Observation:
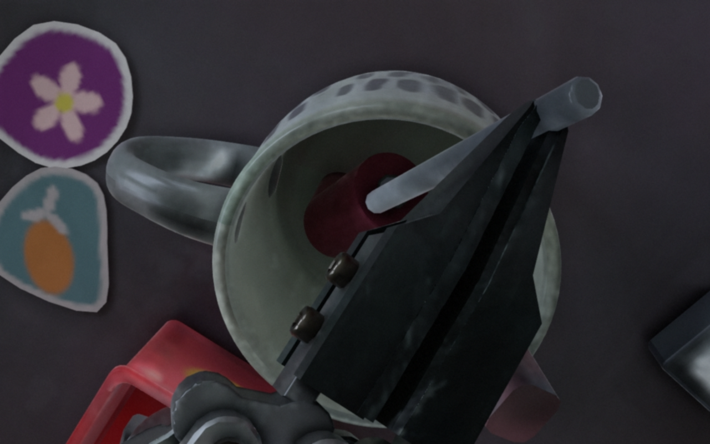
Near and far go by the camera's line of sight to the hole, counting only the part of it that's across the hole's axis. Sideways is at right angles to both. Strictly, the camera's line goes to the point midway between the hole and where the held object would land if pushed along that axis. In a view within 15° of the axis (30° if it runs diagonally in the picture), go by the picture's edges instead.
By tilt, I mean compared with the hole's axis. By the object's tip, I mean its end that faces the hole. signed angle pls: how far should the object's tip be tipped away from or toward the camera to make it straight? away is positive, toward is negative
-5.3°

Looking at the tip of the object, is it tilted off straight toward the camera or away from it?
Away

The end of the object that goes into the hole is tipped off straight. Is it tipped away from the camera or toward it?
away

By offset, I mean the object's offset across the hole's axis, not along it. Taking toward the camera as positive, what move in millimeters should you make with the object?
-7.5 mm

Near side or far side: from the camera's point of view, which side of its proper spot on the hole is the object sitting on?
Near side

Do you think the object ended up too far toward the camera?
Yes
